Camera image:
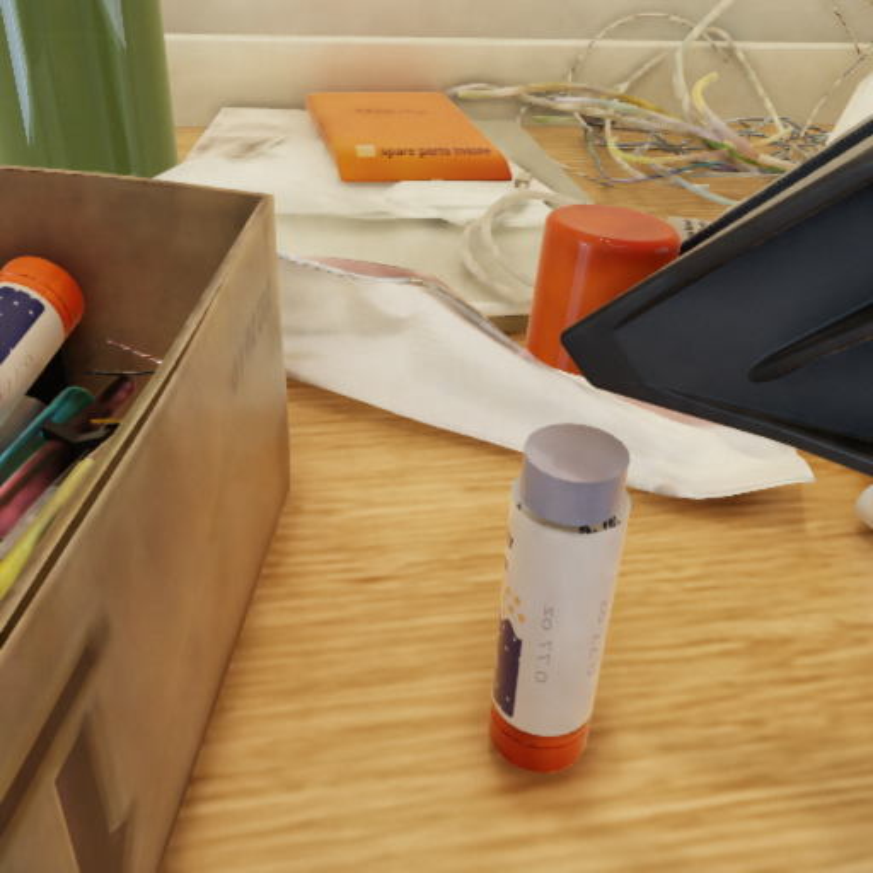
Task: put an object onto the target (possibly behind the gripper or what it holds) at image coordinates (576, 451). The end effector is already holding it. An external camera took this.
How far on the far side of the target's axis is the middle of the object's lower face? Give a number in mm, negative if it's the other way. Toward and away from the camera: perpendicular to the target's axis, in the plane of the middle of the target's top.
10.9
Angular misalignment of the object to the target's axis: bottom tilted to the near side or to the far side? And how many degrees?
5 degrees to the near side
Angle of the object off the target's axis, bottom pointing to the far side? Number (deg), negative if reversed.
-5
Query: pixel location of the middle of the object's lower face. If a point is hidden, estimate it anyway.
[590, 351]
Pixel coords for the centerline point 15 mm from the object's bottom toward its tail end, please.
[603, 283]
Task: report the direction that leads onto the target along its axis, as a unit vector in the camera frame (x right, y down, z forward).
[-0.05, 0.83, 0.55]
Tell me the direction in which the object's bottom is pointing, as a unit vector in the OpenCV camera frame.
[-0.10, 0.87, 0.48]
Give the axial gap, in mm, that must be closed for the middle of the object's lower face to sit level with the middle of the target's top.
17.6 mm
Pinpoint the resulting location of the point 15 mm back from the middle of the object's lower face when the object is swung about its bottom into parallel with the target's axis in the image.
[600, 285]
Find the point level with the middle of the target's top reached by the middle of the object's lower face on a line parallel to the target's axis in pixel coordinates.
[579, 423]
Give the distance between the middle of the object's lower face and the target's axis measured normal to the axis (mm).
10.9
